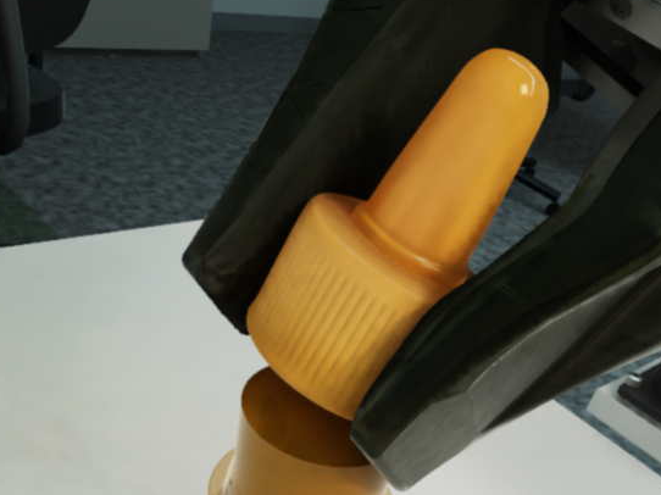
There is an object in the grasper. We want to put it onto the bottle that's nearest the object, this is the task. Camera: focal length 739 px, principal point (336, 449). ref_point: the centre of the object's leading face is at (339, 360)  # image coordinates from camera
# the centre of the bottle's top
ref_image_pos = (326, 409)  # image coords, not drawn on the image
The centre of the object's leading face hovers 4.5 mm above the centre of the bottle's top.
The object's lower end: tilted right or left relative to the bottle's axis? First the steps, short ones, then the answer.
Lower end at (339, 360)
30 mm back along its center line: (449, 182)
If it were straight, that would be at (389, 163)
The difference has a component of 63.8 px right
At about 7.85 px/mm, that's 63.8 / 7.85 = 8.1 mm
Its upper end leans asin(8.1 / 30) = 16° that way, so its lower end points left
So: left

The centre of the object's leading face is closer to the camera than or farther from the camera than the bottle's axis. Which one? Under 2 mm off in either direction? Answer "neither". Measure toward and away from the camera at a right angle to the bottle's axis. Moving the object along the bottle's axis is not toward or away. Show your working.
Lower end at (339, 360), bottle at (326, 409)
Gap along the axis ≈ 4.5 mm
Pushed straight on, it lands at (333, 384)
Its miss has a component of 25.1 px farther from the camera
Scale that way ≈ 3.85 px/mm
Offset = 25.1 / 3.85 = 6.5 mm
So: farther

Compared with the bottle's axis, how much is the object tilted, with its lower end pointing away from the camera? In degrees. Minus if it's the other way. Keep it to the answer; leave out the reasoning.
-6

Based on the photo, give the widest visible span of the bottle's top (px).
170 px

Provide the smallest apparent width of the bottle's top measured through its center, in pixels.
101 px

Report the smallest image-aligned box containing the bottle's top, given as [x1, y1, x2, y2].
[241, 359, 408, 467]

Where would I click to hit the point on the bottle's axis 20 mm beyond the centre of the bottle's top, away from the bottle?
(356, 289)

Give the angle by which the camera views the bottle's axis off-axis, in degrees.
53 deg

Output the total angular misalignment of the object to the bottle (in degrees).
17 deg
